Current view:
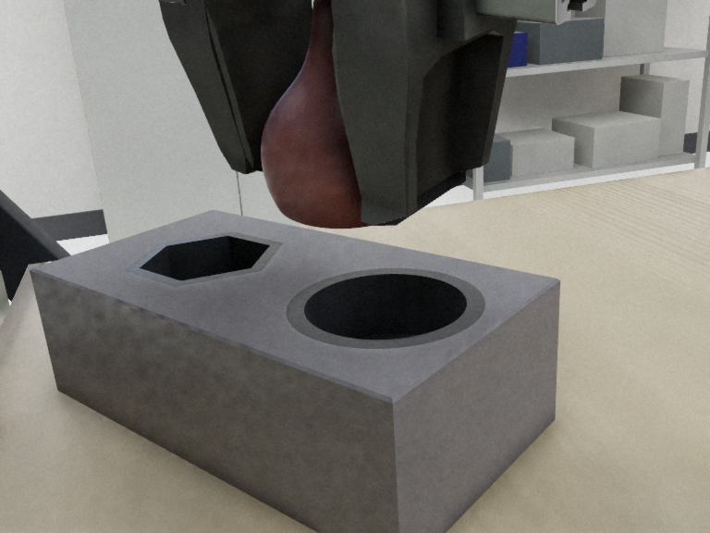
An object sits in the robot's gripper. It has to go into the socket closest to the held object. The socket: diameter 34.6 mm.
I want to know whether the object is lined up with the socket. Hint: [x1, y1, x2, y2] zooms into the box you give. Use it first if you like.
[190, 90, 540, 440]
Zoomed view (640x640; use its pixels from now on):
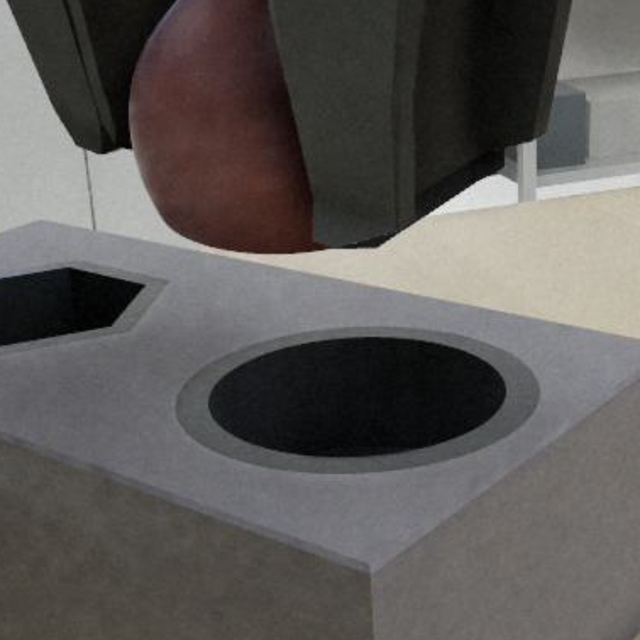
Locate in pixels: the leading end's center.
(285, 198)
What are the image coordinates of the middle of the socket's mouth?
(356, 391)
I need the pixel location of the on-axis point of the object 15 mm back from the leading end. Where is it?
(279, 67)
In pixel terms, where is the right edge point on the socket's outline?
(504, 382)
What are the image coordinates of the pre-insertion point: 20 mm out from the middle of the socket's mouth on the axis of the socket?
(347, 226)
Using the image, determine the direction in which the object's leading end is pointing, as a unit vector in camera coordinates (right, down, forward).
[0.04, 0.87, 0.49]
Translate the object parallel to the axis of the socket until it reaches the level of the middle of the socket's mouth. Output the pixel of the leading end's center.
(298, 394)
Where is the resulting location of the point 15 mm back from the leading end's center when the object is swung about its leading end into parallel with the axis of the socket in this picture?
(275, 62)
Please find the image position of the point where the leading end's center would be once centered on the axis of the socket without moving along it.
(345, 194)
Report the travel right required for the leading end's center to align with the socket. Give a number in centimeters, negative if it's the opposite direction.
+0.67
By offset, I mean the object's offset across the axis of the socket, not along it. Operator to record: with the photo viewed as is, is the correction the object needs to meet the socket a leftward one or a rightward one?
Rightward
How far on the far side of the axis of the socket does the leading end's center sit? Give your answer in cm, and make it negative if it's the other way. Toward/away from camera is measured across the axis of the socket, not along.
-0.01
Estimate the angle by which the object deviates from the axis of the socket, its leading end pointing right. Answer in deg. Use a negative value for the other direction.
-1
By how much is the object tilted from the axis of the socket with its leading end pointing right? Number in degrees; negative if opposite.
-1
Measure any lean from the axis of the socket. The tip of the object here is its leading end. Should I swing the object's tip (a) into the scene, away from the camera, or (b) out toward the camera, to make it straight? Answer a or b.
b
